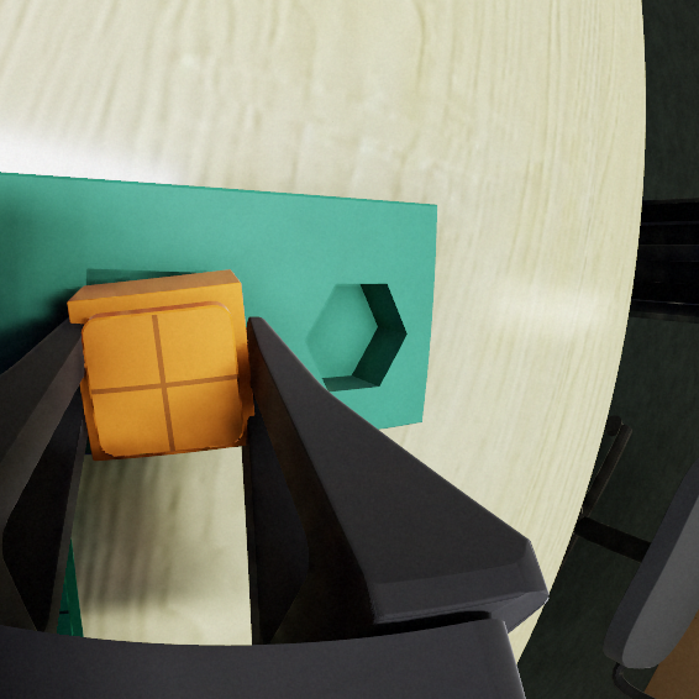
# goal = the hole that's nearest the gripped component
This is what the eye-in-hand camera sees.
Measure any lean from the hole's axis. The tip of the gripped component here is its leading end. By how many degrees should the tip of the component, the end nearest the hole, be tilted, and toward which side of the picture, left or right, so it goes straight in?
16° to the left
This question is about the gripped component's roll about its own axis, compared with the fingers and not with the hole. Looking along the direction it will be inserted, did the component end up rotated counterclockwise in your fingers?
Yes
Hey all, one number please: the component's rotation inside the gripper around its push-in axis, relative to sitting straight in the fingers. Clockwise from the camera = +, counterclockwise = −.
-10°
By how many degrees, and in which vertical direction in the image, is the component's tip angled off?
3° up
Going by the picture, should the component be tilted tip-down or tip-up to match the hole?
tip-down
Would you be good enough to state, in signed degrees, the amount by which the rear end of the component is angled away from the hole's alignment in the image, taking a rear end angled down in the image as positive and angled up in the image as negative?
+3°
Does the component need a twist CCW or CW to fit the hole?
It needs a 10° twist CW.
